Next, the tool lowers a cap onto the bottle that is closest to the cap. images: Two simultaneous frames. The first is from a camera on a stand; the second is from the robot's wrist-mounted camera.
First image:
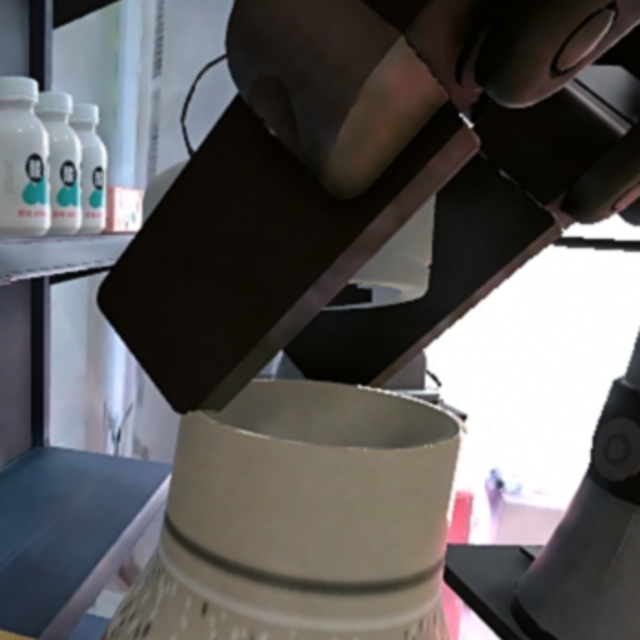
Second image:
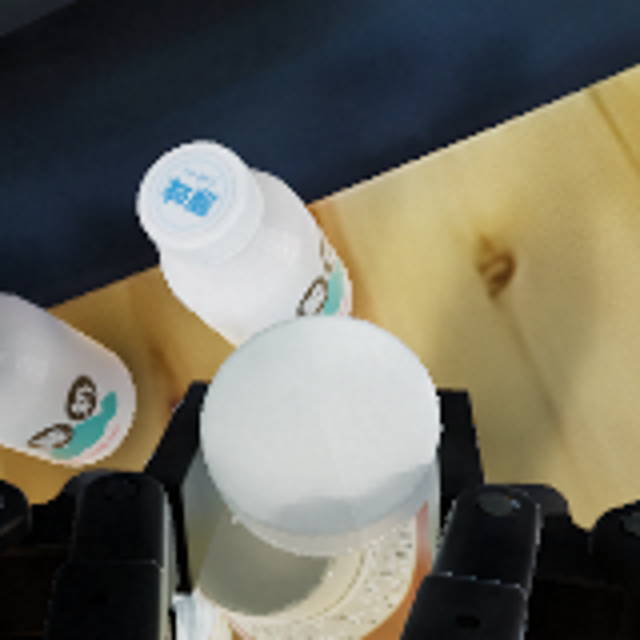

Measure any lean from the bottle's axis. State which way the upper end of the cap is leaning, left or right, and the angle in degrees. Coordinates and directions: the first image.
Left, 5.0 degrees
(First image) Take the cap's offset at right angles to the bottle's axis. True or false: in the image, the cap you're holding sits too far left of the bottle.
True
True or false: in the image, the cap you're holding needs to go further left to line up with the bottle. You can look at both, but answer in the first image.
False
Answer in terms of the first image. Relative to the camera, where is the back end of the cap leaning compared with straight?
Away from the camera
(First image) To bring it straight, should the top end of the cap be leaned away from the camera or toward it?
Lean it 11.9 degrees toward the camera.
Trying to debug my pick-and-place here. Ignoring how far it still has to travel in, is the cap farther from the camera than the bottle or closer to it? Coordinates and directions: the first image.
Farther
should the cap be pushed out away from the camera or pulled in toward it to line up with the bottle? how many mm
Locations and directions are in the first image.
pulled in toward the camera, 20.0 mm
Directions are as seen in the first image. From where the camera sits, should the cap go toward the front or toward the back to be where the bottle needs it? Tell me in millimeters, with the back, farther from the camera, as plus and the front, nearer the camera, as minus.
-20.0 mm
